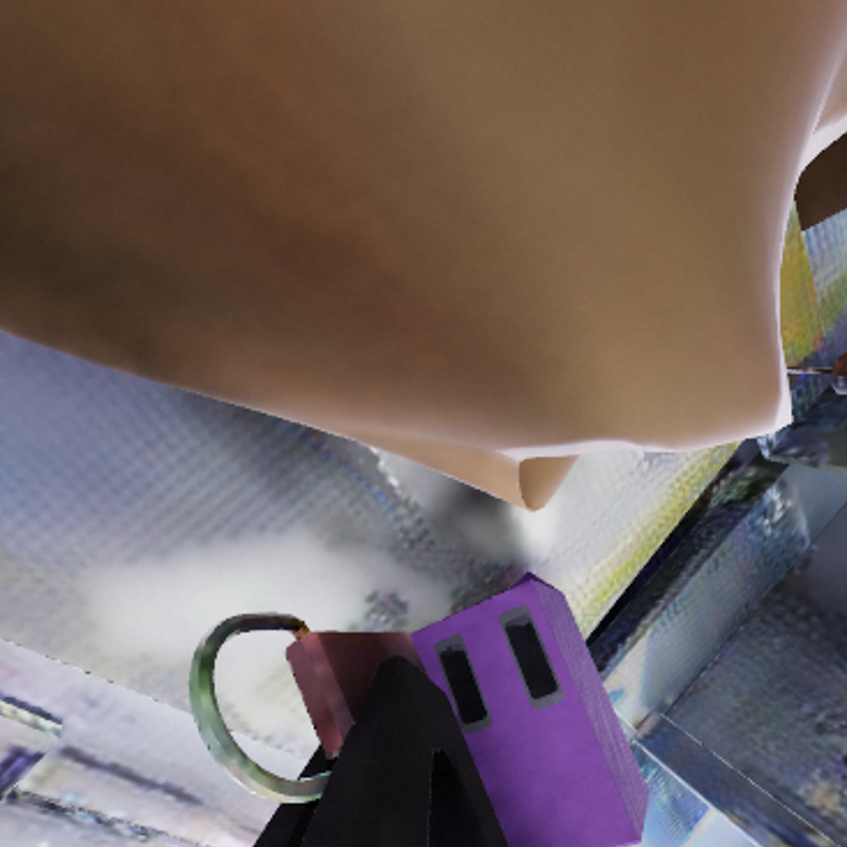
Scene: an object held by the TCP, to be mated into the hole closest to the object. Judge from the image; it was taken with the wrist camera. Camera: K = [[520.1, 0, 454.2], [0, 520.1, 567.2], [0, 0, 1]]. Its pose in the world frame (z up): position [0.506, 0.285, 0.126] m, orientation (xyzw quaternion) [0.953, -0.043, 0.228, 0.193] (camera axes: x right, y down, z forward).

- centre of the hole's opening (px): (462, 683)
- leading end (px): (416, 675)
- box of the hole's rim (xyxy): [438, 641, 488, 726]
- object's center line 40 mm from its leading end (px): (248, 707)
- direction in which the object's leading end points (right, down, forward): [0.39, 0.10, 0.92]
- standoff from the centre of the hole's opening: 21 mm
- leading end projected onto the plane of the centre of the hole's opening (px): (461, 669)
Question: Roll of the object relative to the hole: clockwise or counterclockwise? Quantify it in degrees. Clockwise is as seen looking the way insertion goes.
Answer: counterclockwise, 7°
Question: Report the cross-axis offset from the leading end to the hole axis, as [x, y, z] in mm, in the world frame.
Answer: [-0.6, -2.5, 1.5]
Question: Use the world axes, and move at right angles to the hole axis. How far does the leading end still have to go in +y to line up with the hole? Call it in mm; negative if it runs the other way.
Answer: -3
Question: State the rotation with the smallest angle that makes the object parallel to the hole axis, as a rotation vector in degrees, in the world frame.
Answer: [-1, 0, -1]
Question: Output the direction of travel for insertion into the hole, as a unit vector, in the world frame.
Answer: [0.71, -0.47, -0.53]
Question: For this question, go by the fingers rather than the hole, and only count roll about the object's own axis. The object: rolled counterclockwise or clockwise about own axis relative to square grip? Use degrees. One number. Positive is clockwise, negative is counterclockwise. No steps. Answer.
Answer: -7
